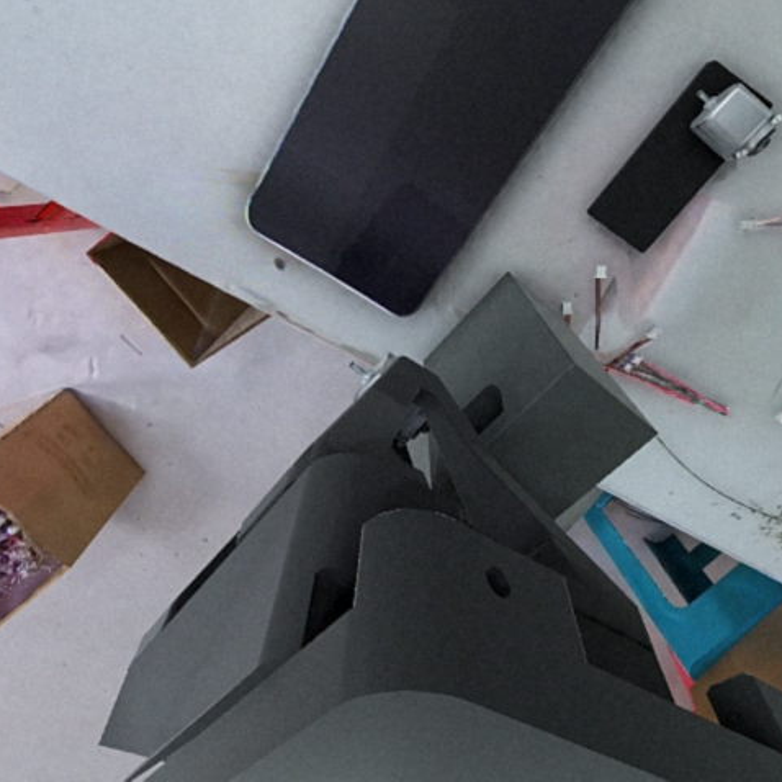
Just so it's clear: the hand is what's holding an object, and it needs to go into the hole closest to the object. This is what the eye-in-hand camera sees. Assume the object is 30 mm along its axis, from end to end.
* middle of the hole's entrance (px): (475, 416)
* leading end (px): (431, 422)
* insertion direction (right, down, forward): [0.77, 0.60, 0.21]
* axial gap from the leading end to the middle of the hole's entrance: 10.2 mm
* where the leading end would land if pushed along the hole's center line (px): (457, 441)
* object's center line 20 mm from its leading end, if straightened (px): (379, 384)
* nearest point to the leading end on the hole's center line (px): (450, 397)

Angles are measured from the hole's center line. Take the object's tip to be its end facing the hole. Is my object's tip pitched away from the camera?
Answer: No.

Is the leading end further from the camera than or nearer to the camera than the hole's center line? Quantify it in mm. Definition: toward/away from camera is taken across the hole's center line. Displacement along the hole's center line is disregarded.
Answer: 0.3 mm further
